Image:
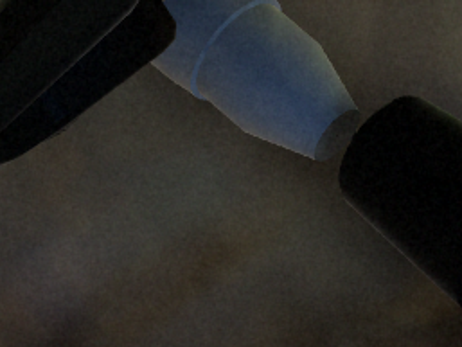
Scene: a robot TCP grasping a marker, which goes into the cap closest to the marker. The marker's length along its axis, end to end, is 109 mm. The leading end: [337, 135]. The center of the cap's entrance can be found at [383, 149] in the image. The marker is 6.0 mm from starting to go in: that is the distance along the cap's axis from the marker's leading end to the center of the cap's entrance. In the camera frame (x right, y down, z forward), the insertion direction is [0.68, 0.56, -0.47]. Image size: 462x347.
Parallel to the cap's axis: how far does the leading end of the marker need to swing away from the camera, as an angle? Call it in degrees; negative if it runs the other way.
-8
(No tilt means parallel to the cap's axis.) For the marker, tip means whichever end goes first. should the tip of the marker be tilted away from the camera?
no
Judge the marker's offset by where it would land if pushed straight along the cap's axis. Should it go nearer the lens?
No
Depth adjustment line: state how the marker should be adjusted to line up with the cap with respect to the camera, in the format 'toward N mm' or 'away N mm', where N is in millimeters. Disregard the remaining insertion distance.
away 1.0 mm
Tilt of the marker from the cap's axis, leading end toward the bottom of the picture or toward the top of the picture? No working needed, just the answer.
down
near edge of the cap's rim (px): [359, 130]
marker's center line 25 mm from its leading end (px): [199, 17]
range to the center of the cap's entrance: 40.1 cm
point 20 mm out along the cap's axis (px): [274, 67]
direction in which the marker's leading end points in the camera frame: [0.70, 0.63, -0.34]
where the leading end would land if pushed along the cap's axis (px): [370, 160]
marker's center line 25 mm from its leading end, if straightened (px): [203, 34]
